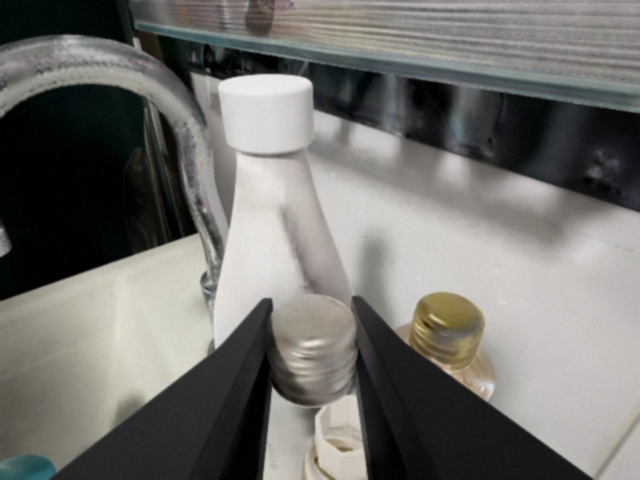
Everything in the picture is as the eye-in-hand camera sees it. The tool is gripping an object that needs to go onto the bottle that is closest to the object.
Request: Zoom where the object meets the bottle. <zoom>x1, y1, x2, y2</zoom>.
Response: <zoom>230, 280, 430, 480</zoom>
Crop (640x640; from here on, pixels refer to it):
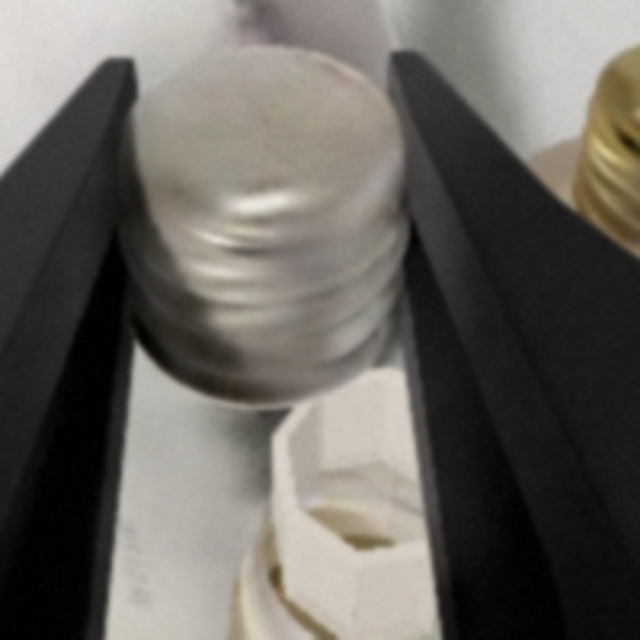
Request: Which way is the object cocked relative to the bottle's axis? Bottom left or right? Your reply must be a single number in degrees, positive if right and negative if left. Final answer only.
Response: -1
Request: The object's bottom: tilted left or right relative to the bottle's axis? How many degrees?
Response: left, 1 deg
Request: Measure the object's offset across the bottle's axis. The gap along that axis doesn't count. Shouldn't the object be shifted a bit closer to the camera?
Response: Yes
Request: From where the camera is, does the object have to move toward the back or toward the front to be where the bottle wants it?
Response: front
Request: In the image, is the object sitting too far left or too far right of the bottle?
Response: Left
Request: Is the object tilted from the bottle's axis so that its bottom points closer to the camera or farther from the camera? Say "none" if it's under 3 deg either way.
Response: none
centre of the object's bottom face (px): (263, 281)
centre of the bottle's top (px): (374, 459)
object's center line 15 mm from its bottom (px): (265, 168)
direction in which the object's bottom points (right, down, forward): [-0.02, 0.85, 0.53]
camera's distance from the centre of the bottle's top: 12.9 cm
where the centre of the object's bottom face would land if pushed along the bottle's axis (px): (266, 399)
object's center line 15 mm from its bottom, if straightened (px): (261, 170)
